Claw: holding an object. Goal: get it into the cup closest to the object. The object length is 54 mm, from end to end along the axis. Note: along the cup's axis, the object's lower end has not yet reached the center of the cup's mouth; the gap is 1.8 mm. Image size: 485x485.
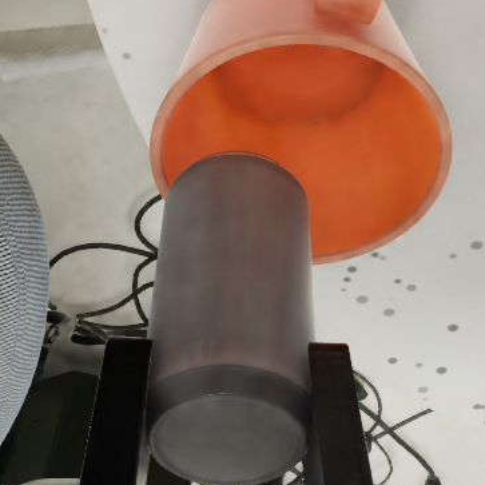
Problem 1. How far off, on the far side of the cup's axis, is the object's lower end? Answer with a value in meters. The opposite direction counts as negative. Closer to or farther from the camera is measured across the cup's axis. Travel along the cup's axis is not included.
0.0075
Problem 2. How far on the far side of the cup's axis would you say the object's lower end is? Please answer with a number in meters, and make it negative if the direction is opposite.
0.0075
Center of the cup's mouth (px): (300, 162)
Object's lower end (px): (237, 196)
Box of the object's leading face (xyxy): [173, 147, 301, 242]
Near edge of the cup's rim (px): (304, 44)
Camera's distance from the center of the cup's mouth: 18.0 cm
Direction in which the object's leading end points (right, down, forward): [0.00, -0.58, 0.81]
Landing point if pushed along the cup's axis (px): (237, 190)
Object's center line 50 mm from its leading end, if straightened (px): (227, 421)
